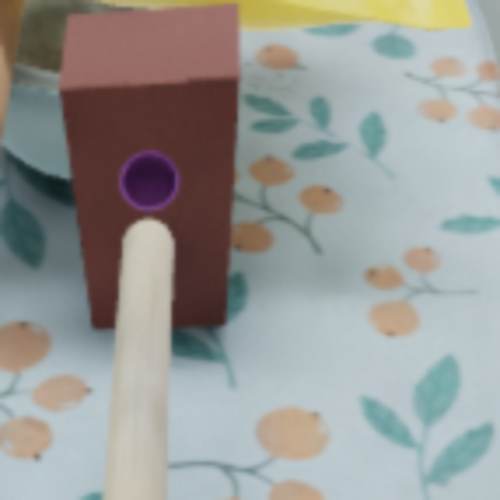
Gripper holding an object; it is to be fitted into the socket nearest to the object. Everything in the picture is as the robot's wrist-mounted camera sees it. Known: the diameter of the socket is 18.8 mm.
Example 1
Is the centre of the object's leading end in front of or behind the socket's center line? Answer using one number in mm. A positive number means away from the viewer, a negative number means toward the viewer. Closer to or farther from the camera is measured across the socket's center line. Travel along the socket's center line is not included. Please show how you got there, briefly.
Leading end at (148, 244), socket at (149, 182)
Gap along the axis ≈ 37.2 mm
Pushed straight in, it lands at (152, 169)
Its miss has a component of 12.6 px toward the viewer
Scale that way ≈ 2.83 px/mm
Offset = 12.6 / 2.83 = 4.5 mm
=> -4.5
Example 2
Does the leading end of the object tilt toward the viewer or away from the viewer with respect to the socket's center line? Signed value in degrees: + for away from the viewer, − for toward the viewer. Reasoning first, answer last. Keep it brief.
If it were straight, the object would be seen about 38° from end-on
It's seen about 30° from end-on
Its tail end leans 38 - 30 = 8° toward the viewer, so its leading end points away from the viewer
=> 8
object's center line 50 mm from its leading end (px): (143, 339)
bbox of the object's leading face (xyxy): [123, 218, 173, 269]
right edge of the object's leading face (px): (173, 245)
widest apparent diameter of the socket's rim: 53 px
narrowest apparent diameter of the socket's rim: 52 px
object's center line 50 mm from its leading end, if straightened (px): (142, 358)
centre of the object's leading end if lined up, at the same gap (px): (145, 256)
